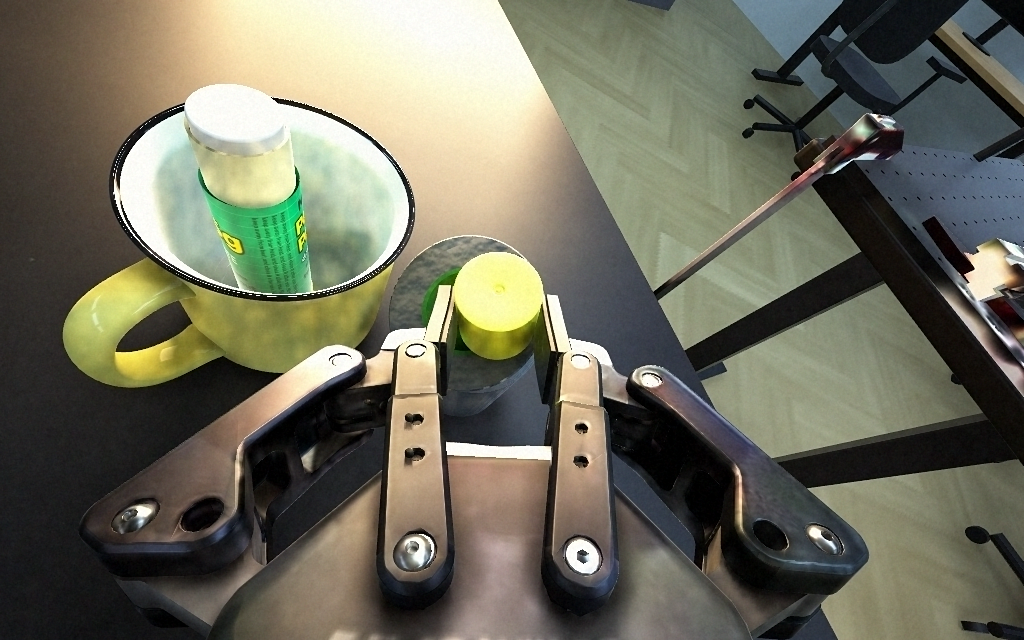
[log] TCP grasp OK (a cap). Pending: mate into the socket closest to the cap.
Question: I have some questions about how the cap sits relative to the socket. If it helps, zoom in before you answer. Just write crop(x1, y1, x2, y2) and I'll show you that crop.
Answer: crop(350, 170, 630, 450)
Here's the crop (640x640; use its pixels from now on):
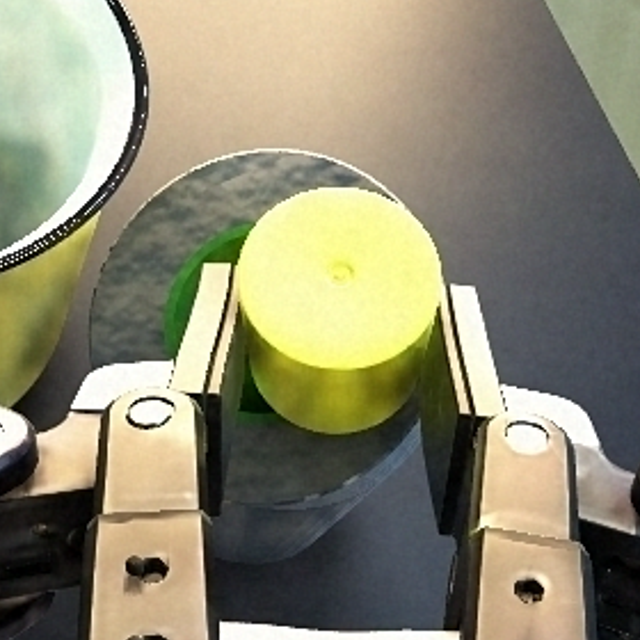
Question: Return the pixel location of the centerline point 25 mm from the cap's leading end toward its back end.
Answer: (339, 286)
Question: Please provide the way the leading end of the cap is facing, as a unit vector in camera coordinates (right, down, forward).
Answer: [-0.05, 0.39, 0.92]
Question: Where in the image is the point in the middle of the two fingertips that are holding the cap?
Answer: (334, 326)
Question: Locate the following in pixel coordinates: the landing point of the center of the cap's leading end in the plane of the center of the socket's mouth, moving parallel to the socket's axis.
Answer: (340, 355)
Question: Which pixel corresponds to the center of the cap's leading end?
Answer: (336, 350)
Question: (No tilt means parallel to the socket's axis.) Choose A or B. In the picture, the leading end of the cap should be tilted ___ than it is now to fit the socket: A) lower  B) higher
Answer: B
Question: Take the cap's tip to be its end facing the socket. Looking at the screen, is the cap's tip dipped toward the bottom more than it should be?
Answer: Yes
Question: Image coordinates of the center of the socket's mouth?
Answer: (264, 320)
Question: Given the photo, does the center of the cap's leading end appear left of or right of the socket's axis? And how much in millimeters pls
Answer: right, 14 mm
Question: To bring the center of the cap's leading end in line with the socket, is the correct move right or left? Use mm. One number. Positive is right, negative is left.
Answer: -14
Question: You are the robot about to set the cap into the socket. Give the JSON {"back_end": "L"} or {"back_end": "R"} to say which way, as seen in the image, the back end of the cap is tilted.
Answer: {"back_end": "R"}
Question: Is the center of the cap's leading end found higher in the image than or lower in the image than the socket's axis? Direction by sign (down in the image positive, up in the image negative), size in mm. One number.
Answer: 7
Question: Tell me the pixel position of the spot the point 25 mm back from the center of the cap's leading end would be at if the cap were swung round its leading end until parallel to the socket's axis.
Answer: (313, 320)
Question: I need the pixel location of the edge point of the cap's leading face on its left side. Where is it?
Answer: (249, 347)
